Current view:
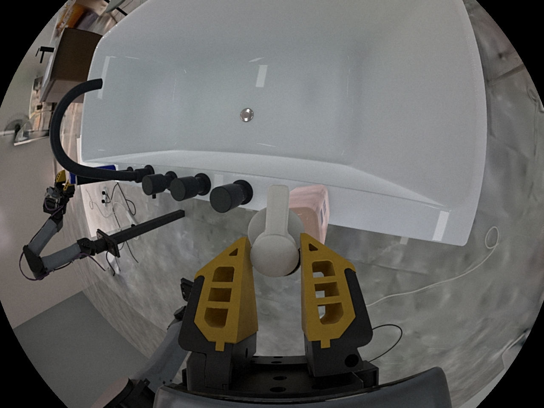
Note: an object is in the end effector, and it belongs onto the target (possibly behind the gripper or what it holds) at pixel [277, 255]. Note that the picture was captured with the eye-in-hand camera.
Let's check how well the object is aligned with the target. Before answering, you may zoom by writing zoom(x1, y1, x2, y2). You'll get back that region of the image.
zoom(210, 150, 380, 320)
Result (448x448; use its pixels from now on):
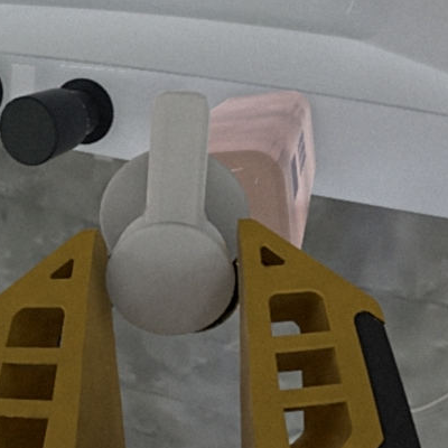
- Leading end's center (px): (174, 218)
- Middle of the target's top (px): (177, 279)
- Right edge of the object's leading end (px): (249, 219)
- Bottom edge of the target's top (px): (177, 333)
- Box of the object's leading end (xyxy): [100, 146, 249, 284]
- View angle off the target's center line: 32°
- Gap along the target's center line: 8.0 mm
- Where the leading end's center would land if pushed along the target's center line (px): (182, 209)
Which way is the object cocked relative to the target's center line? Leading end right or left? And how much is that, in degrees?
Left, 16°
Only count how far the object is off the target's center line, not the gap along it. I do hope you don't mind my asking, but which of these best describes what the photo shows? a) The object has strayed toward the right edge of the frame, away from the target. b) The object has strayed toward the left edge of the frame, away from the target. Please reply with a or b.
a
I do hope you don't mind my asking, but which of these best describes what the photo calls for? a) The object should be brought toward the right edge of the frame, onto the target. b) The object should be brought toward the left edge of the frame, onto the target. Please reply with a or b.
b
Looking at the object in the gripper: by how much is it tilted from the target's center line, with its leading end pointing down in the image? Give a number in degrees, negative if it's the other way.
0
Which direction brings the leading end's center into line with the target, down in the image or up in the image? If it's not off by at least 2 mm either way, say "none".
Down
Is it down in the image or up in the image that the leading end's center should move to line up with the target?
Down
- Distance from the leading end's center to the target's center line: 23.4 mm
